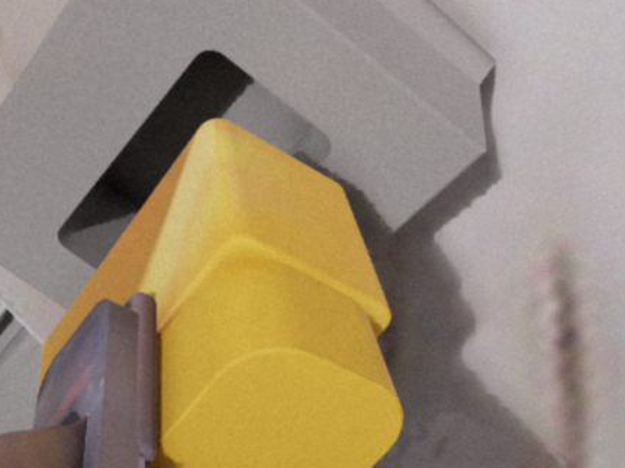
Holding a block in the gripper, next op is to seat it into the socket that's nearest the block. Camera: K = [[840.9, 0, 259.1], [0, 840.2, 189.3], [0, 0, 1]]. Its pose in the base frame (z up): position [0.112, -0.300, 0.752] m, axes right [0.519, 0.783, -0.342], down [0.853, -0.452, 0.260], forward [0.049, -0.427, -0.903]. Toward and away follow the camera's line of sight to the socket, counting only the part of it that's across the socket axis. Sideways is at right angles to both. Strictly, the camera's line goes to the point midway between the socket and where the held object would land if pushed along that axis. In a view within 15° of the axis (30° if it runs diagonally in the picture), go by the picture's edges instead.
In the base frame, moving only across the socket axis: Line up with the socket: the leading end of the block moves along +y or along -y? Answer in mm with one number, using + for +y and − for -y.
-5
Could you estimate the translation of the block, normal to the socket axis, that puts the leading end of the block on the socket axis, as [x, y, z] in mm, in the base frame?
[-5.2, -5.4, 1.6]
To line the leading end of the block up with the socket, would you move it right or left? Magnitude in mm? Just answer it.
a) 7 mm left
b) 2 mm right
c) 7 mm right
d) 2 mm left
a
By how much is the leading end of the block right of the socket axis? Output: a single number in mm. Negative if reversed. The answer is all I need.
7
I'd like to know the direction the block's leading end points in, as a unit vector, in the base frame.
[-0.46, -0.24, -0.85]
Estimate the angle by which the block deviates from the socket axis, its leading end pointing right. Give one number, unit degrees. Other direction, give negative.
-16
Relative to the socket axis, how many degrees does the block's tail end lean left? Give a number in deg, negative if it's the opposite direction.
-16
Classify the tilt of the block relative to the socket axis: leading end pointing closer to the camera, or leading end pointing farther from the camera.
farther
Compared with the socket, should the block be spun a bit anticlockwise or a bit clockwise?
clockwise
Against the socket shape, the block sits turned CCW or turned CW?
CCW
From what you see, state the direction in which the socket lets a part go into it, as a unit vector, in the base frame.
[-0.31, 0.01, -0.95]
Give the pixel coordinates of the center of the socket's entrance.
(185, 195)
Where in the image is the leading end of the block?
(189, 275)
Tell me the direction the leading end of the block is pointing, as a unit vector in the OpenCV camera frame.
[-0.13, -0.51, 0.85]
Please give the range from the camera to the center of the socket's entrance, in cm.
18.9 cm
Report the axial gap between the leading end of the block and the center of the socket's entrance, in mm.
27
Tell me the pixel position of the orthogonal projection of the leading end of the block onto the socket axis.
(151, 266)
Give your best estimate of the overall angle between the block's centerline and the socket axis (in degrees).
18
